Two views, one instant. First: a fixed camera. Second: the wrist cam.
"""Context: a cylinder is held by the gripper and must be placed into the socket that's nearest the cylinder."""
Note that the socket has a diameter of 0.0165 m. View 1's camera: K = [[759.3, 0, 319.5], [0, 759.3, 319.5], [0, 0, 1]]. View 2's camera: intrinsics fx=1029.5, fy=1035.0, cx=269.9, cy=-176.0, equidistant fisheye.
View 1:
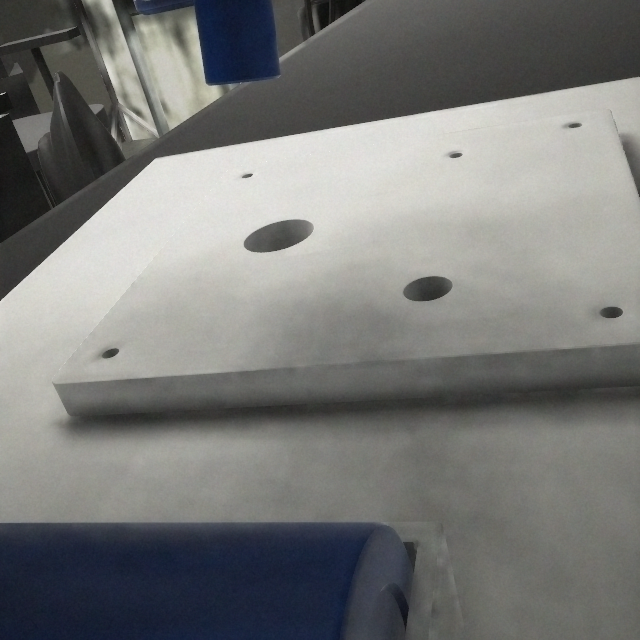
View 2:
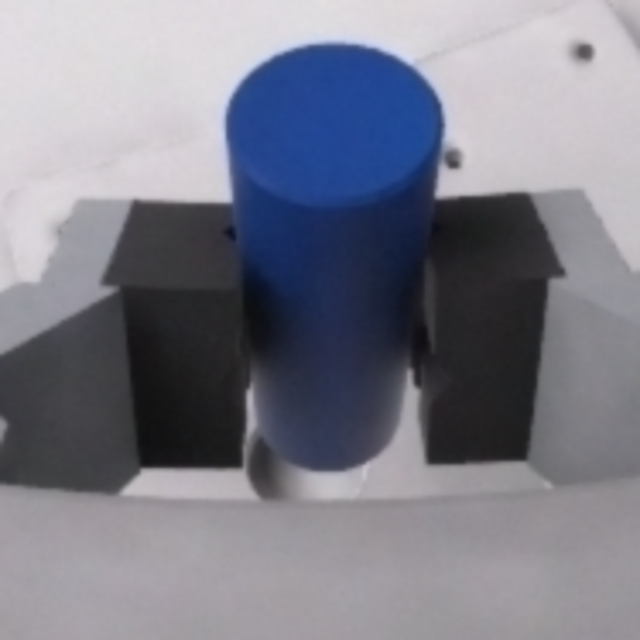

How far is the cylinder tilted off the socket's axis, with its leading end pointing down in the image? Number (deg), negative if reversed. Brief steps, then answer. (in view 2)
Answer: Leading end at (328, 408)
30 mm back along its center line: (332, 261)
If it were straight, that would be at (333, 334)
The difference has a component of 76.3 px up in the image
At about 11.27 px/mm, that's 76.3 / 11.27 = 6.8 mm
Its rear end leans asin(6.8 / 30) = 13° that way, so its leading end points down in the image
Answer: 13
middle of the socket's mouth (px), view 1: (278, 235)
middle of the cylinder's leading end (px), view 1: (243, 81)
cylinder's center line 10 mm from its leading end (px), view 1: (236, 30)
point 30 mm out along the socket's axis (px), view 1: (242, 108)
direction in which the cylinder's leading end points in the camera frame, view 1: [0.10, 0.94, 0.33]
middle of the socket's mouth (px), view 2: (306, 459)
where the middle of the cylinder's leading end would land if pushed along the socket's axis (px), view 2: (324, 458)
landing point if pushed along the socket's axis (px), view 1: (286, 235)

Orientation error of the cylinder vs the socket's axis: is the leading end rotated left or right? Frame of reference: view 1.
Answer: left

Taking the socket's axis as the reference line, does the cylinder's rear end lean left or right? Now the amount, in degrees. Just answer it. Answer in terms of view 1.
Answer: right, 9 degrees
